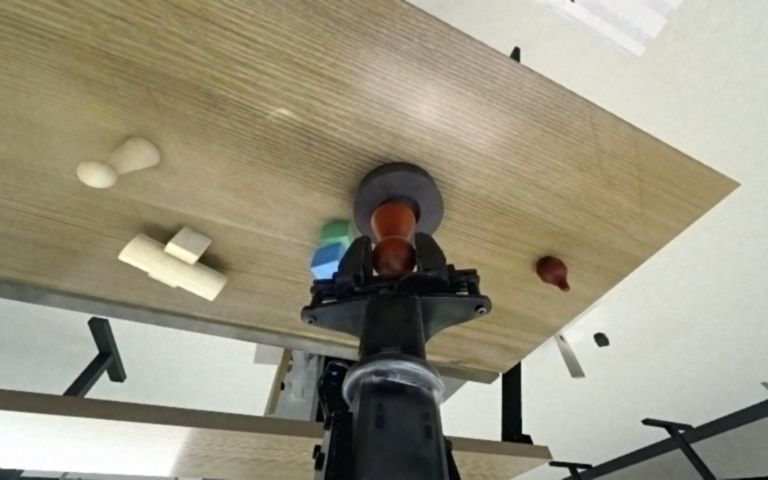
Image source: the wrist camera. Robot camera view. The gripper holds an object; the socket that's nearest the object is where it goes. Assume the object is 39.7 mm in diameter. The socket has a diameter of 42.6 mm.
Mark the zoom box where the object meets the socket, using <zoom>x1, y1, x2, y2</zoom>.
<zoom>340, 170, 490, 320</zoom>
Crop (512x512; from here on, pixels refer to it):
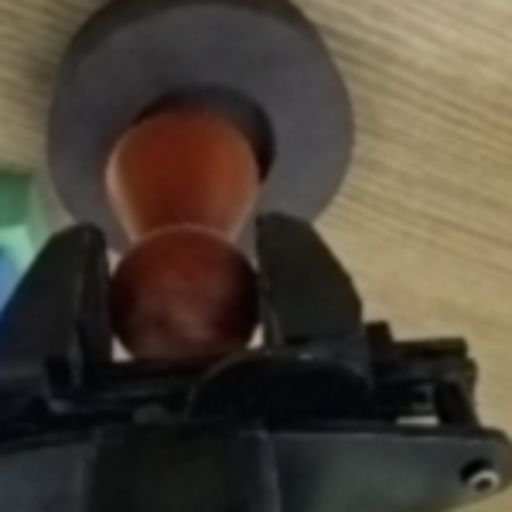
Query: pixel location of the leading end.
[182, 179]
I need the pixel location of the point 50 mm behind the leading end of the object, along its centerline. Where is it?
[184, 284]
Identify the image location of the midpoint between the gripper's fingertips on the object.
[183, 263]
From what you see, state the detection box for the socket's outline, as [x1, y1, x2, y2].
[125, 83, 275, 213]
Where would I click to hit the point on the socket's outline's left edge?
[126, 162]
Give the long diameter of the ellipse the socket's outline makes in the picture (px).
151 px
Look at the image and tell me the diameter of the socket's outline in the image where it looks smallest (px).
129 px
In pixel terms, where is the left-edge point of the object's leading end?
[107, 188]
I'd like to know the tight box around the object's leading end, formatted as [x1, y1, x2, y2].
[106, 108, 258, 244]
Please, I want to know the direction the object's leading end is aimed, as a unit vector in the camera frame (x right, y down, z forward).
[0.02, -0.51, 0.86]
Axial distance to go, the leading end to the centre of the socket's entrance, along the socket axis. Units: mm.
20.5 mm
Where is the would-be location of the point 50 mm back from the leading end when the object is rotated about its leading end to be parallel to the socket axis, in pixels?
[197, 302]
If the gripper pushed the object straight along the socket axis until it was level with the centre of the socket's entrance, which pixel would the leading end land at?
[177, 140]
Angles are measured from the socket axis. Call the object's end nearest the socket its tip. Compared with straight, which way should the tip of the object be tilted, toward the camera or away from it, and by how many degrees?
Toward the camera, 6°
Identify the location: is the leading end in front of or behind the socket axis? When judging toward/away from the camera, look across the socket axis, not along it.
In front
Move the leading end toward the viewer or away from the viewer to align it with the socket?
Away
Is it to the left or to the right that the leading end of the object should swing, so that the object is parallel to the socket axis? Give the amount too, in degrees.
Left, 3°
